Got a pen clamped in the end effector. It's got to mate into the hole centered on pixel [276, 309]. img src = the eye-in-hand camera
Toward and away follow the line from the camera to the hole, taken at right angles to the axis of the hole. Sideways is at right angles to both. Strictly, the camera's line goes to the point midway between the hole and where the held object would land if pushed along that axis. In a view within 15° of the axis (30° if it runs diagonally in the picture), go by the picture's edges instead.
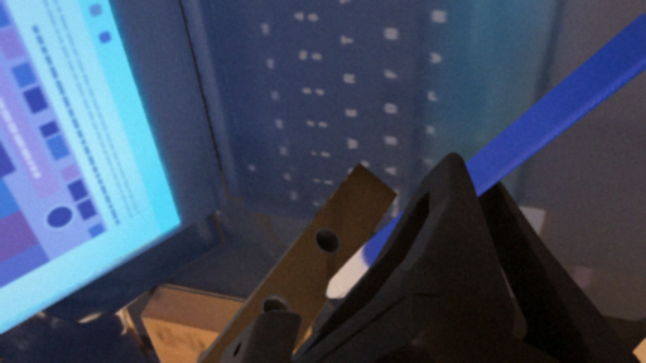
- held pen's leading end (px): [329, 295]
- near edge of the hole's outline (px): [267, 318]
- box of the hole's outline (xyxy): [263, 296, 289, 323]
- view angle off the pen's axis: 36°
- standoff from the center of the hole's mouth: 2 mm
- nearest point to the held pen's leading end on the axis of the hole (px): [279, 307]
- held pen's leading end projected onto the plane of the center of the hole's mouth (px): [326, 297]
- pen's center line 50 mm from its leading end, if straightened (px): [399, 231]
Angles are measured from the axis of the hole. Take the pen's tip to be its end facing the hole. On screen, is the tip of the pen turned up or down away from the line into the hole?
up
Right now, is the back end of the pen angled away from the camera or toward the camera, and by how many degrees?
Toward the camera, 2 degrees
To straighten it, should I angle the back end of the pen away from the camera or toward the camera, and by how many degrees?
Away from the camera, 2 degrees
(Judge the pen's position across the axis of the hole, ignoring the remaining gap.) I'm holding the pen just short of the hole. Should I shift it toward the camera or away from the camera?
I should shift it toward the camera.
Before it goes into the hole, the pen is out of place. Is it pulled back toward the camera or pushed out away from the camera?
Pushed out
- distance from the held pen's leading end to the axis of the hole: 23 mm
